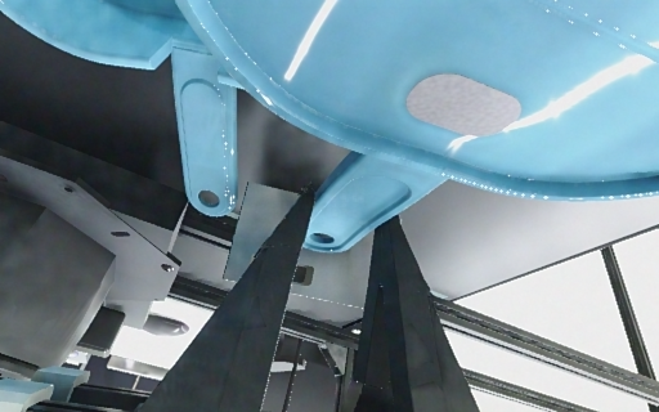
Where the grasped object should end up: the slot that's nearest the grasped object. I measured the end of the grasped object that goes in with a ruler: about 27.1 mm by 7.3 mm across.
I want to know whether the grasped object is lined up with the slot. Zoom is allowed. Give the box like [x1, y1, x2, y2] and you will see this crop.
[200, 100, 460, 360]
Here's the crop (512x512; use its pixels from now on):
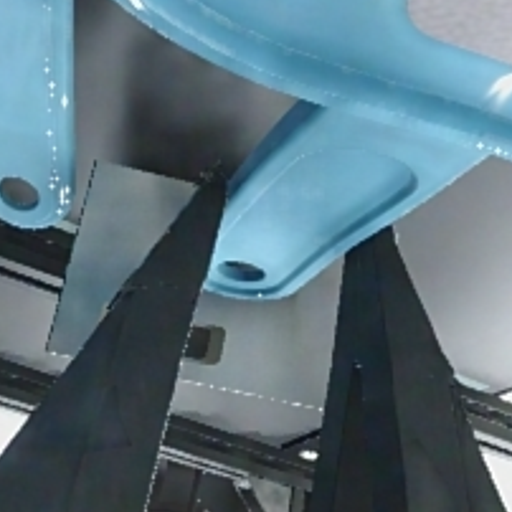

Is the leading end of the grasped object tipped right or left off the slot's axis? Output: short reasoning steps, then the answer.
Leading end at (222, 282)
50 mm back along its center line: (310, 203)
If it were straight, that would be at (253, 262)
The difference has a component of 59.7 px right
At about 5.73 px/mm, that's 59.7 / 5.73 = 10.4 mm
Its rear end leans asin(10.4 / 50) = 12° that way, so its leading end points left
=> Left

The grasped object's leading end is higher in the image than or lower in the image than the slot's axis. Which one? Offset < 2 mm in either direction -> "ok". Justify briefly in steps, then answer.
Leading end at (222, 282), slot at (161, 335)
Gap along the axis ≈ 2.2 mm
Pushed straight in, it lands at (221, 283)
Its miss has a component of 52.2 px up in the image
Scale that way ≈ 4.29 px/mm
Offset = 52.2 / 4.29 = 12.2 mm
=> Higher

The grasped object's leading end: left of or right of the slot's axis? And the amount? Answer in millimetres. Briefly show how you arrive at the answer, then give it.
Leading end at (222, 282), slot at (161, 335)
Gap along the axis ≈ 2.2 mm
Pushed straight in, it lands at (221, 283)
Its miss has a component of 59.0 px right
Scale that way ≈ 4.26 px/mm
Offset = 59.0 / 4.26 = 13.8 mm
=> Right, 13.8 mm

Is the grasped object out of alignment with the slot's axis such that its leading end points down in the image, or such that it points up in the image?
Down

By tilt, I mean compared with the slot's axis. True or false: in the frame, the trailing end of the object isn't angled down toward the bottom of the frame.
True

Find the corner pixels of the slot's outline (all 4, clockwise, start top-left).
(104, 300), (227, 327), (218, 368), (93, 342)

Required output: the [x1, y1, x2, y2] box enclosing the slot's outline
[93, 300, 227, 368]

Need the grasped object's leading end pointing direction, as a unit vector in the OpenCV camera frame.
[-0.35, 0.37, 0.86]

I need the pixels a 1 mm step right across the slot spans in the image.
4.3
